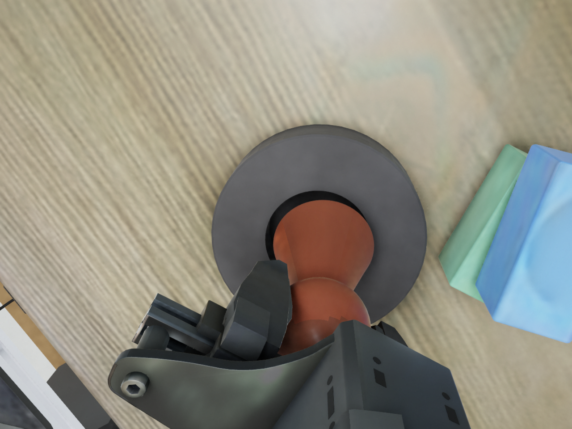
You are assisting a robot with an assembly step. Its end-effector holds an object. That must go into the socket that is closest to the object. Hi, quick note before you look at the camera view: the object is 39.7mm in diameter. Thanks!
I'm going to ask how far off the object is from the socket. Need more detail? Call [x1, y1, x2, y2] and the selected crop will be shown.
[220, 160, 440, 380]
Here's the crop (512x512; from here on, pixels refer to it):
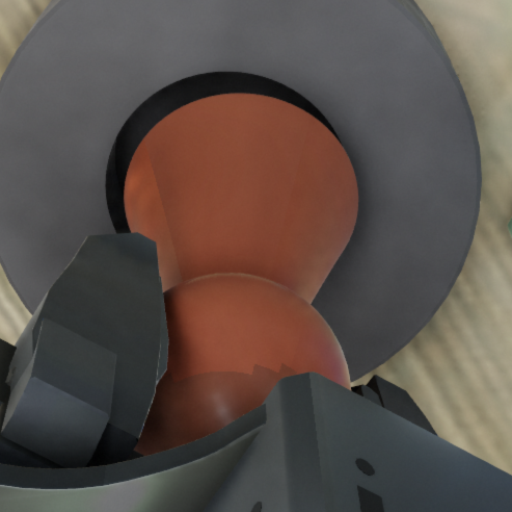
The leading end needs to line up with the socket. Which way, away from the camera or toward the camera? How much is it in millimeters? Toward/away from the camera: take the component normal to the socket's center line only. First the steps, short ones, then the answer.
Leading end at [240, 196], socket at [227, 189]
Gap along the axis ≈ 4.2 mm
Pushed straight in, it lands at [241, 188]
Its miss has a component of 2.5 px toward the camera
Scale that way ≈ 5.39 px/mm
Offset = 2.5 / 5.39 = 0.5 mm
Answer: 0.5 mm away
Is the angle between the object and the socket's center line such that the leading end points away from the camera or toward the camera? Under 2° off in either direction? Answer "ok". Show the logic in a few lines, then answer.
If it were straight, the object would be seen about 21° from end-on
It's seen about 28° from end-on
Its back end leans 28 - 21 = 7° away from the camera, so its leading end points toward the camera
Answer: toward
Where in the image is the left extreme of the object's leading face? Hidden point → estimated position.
[125, 188]
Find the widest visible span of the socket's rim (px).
246
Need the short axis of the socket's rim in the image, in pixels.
228
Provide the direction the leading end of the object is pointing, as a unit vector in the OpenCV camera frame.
[0.08, -0.42, 0.90]
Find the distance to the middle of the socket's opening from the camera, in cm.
24.0 cm
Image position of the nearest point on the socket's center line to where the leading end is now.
[226, 198]
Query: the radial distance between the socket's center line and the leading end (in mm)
2.4
